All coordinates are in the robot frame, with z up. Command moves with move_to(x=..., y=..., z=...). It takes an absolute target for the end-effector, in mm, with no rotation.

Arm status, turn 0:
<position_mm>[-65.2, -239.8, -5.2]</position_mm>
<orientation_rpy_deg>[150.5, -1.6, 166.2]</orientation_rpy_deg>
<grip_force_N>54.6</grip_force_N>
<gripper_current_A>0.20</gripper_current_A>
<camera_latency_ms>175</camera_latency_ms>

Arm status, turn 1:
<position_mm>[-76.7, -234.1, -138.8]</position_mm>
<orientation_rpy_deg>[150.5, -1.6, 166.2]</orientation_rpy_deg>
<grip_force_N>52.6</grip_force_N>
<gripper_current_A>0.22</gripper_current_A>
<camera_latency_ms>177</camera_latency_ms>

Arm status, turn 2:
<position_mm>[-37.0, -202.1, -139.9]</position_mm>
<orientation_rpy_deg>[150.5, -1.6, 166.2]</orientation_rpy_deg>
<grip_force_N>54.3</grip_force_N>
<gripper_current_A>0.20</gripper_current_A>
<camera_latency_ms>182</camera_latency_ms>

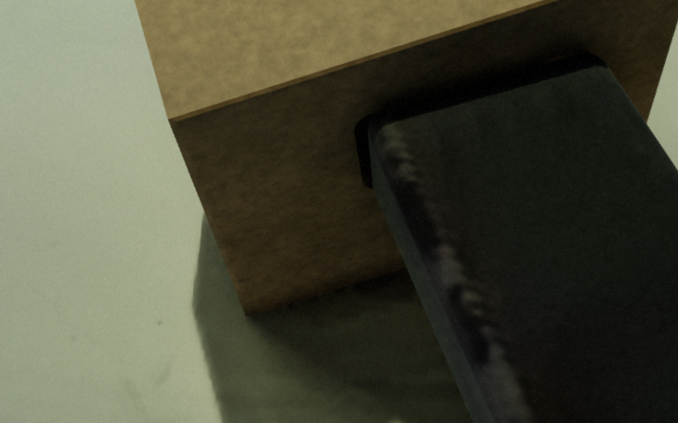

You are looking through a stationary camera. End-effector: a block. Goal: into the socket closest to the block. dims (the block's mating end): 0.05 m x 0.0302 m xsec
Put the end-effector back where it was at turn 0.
move_to(x=-65.2, y=-239.8, z=-5.2)
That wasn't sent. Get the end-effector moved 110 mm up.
move_to(x=-37.0, y=-202.1, z=-29.9)
